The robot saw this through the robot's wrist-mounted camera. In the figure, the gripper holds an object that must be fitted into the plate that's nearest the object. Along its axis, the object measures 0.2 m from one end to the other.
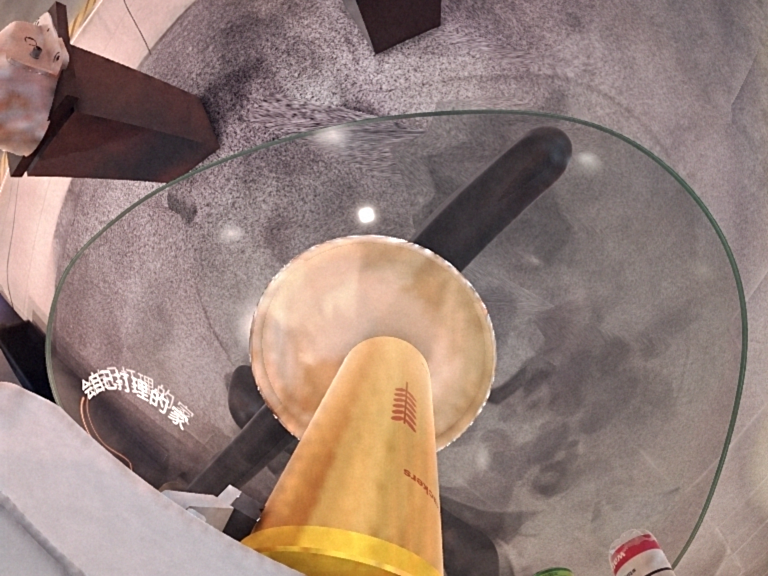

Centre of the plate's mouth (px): (366, 365)
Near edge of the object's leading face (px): (399, 337)
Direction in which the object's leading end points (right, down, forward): [0.08, -0.15, 0.98]
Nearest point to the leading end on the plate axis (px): (365, 368)

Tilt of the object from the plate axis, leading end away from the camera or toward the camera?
Away
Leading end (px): (385, 377)
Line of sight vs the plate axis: 25°

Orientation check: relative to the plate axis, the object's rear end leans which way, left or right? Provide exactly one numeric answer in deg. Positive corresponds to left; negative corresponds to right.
-1
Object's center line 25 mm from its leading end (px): (382, 391)
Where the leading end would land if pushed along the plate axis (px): (386, 374)
